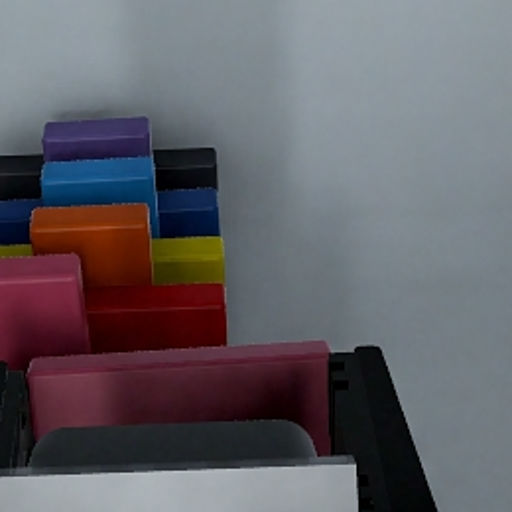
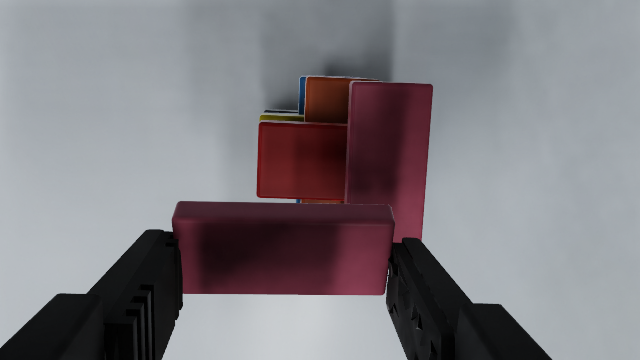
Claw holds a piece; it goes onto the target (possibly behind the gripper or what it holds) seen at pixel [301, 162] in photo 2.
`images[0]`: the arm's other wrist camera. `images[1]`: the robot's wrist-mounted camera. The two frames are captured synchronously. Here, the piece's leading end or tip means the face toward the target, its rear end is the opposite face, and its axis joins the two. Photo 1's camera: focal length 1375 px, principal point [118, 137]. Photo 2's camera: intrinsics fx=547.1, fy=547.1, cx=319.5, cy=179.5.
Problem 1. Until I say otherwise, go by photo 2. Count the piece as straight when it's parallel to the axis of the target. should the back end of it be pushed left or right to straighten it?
right
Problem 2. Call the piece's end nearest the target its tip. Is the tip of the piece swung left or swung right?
It's swung right.
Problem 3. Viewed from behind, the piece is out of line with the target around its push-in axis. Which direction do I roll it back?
Clockwise
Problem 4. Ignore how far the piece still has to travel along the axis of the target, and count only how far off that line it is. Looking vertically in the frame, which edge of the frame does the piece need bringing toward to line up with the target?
The top edge
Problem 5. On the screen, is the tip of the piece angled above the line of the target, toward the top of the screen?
Yes
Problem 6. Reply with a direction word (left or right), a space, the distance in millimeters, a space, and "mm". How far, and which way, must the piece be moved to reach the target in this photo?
right 4.7 mm
